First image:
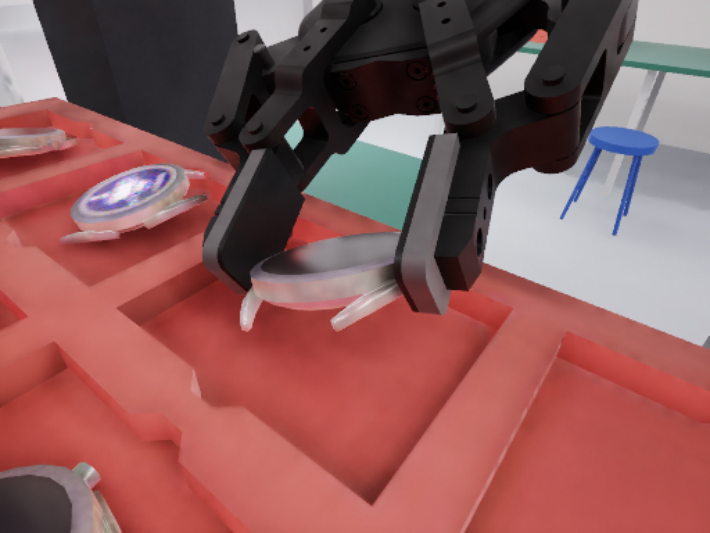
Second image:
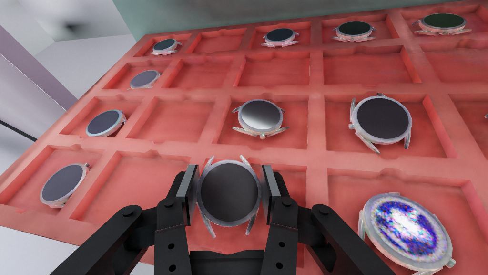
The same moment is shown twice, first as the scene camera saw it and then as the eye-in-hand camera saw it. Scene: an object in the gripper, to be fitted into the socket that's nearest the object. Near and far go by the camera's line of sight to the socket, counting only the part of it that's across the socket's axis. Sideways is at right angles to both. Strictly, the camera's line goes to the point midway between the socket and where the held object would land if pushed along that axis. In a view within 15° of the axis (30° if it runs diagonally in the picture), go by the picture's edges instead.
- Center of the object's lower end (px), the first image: [344, 288]
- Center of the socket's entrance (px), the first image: [317, 308]
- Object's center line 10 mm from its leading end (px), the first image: [337, 252]
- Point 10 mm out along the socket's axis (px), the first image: [316, 281]
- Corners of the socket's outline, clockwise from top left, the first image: [98, 316], [298, 209], [519, 301], [357, 528]
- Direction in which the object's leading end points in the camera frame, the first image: [0.17, 0.95, 0.24]
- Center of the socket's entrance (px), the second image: [244, 201]
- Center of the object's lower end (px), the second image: [228, 193]
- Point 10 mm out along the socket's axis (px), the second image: [242, 196]
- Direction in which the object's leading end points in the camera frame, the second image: [-0.15, 0.42, 0.89]
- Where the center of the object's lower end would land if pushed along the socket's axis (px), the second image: [232, 199]
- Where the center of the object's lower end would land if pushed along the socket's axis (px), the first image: [344, 322]

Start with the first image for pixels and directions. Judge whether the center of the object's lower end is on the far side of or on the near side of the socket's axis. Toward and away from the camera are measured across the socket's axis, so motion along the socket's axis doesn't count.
Near side

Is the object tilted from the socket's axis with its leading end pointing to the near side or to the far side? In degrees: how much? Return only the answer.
Near side, 22 deg

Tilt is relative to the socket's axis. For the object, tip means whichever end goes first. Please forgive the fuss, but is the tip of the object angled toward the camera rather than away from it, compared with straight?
Yes
